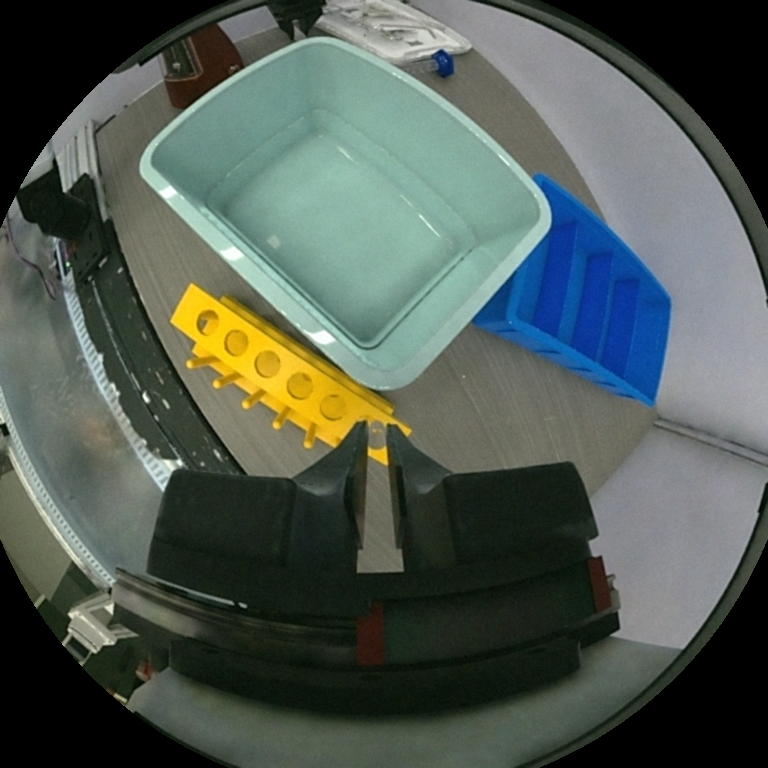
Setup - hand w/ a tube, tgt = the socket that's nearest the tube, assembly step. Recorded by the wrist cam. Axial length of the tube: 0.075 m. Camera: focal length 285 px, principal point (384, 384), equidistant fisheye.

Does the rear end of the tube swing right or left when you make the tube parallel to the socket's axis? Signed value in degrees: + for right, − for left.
3

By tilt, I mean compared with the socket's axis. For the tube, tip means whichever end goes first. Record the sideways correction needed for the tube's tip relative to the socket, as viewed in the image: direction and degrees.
Left, 3°

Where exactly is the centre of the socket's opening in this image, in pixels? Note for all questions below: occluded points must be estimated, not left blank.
(366, 428)

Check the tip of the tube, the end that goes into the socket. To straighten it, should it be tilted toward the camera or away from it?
Toward the camera

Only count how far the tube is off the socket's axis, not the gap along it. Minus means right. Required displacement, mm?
8.4 mm

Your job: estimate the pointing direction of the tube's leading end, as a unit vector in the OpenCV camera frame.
[-0.02, 0.07, 1.00]

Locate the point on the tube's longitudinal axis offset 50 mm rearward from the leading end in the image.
(376, 433)

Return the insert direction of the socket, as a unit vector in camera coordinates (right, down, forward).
[-0.16, -0.16, 0.97]

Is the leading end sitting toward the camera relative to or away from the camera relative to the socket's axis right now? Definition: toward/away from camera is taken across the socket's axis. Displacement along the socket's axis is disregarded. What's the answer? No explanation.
toward

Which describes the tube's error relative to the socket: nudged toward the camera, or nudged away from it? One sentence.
It's nudged toward the camera.

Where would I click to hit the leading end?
(377, 427)

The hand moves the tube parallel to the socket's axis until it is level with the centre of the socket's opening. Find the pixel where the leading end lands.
(374, 421)

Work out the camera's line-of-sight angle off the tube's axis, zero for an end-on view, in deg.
5°

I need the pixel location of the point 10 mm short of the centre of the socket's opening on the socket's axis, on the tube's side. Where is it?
(367, 432)

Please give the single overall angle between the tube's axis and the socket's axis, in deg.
15°
